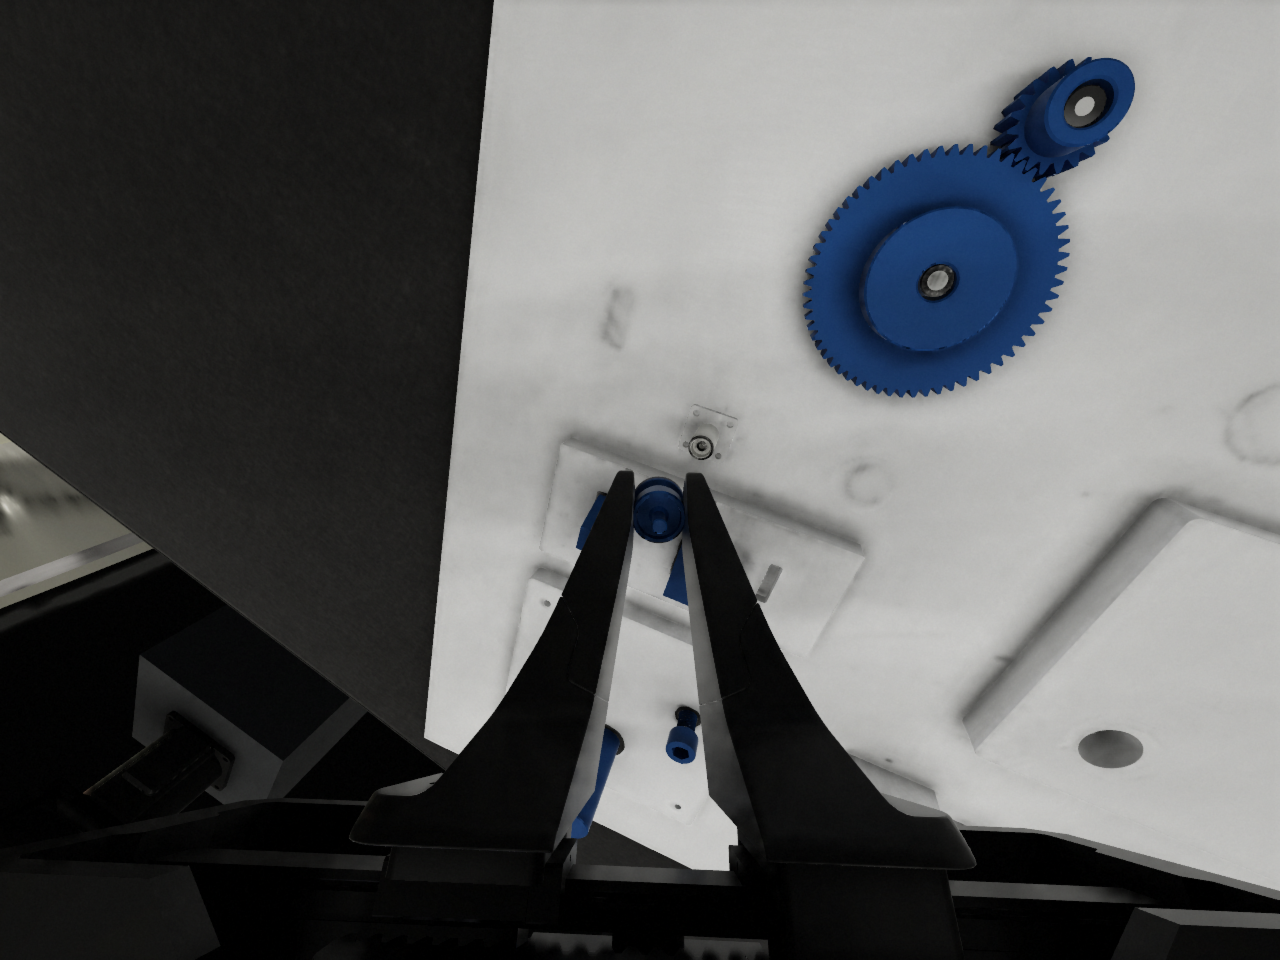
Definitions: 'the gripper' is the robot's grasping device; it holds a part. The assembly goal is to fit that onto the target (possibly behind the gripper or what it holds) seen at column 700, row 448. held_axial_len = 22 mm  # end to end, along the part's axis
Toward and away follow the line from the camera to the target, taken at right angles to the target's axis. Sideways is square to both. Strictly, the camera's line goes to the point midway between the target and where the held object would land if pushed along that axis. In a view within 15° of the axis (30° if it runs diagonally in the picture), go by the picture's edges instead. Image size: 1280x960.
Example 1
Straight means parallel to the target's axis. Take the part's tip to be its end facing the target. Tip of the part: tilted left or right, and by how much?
Left by 8°

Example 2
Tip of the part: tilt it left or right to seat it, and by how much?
Right by 8°

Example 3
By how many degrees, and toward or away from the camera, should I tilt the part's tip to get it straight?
15 degrees, toward the camera.

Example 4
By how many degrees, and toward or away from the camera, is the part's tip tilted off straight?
15 degrees, away from the camera.

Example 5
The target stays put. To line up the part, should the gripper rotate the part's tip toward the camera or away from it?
Rotate the tip 15° toward the camera.

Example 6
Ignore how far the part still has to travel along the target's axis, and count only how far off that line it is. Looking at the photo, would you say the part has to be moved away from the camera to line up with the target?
No

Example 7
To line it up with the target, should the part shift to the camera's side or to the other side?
the camera's side

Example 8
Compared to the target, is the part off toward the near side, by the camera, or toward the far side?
Toward the far side, 8 mm.

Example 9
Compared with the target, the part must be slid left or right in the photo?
Right

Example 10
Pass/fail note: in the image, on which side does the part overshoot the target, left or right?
Left
